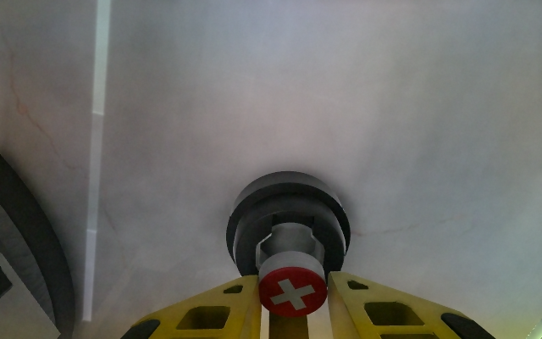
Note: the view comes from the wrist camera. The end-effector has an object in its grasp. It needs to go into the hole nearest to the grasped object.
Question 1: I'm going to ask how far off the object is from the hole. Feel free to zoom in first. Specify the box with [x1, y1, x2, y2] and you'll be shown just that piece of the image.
[180, 169, 350, 339]
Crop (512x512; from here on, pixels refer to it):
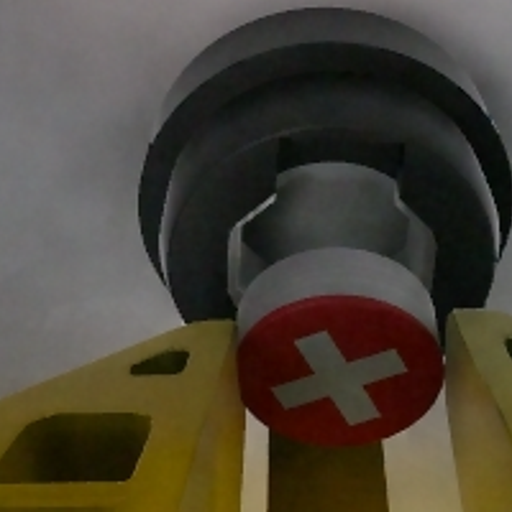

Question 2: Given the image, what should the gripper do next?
Swing the object's rear end 6 deg closer to the camera, pivoting on its leading end. Then slide it straight in.
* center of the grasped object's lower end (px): [335, 320]
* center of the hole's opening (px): [331, 257]
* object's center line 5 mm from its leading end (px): [337, 356]
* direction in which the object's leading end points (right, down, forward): [0.02, -0.45, 0.89]
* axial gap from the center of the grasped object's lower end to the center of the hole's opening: 1.18 cm
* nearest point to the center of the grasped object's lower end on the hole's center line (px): [338, 323]
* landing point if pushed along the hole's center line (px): [329, 254]
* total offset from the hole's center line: 0.06 cm
